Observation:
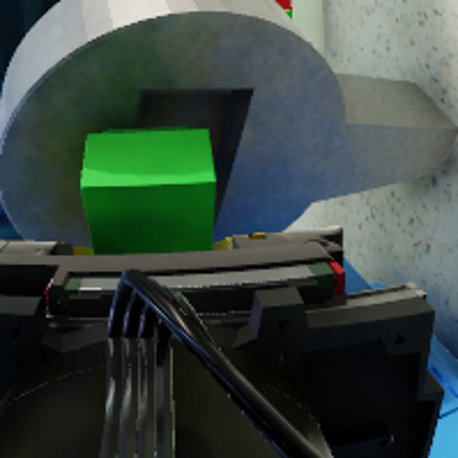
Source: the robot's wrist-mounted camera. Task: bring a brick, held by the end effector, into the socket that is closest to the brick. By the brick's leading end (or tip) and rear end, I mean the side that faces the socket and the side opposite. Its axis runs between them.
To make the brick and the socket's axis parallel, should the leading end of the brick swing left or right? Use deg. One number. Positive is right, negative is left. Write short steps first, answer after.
Leading end at [152, 199]
10 mm back along its center line: [152, 224]
If it were straight, that would be at [158, 223]
The difference has a component of 5.8 px left
At about 3.44 px/mm, that's 5.8 / 3.44 = 1.7 mm
Its rear end leans asin(1.7 / 10) = 10° that way, so its leading end points right
So: -10

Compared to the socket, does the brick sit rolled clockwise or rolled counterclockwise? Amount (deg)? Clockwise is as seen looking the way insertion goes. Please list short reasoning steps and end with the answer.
Across its leading end, its midline runs from [109, 200] to [196, 197]
Matched to the socket, that would run from [109, 195] to [195, 202]
So it's rolled about 10° counterclockwise
So: Counterclockwise, 10°

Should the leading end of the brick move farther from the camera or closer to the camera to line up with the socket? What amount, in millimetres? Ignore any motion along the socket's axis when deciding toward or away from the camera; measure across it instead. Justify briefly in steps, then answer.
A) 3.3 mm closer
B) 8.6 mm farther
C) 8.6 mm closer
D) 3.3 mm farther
Leading end at [152, 199], socket at [181, 176]
Gap along the axis ≈ 3.0 mm
Pushed straight in, it lands at [150, 192]
Its miss has a component of 7.3 px farther from the camera
Scale that way ≈ 2.22 px/mm
Offset = 7.3 / 2.22 = 3.3 mm
So: A

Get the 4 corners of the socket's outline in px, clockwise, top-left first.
[140, 89], [254, 88], [210, 240], [119, 246]

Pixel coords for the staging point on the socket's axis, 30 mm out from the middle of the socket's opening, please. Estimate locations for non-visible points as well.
[205, 252]
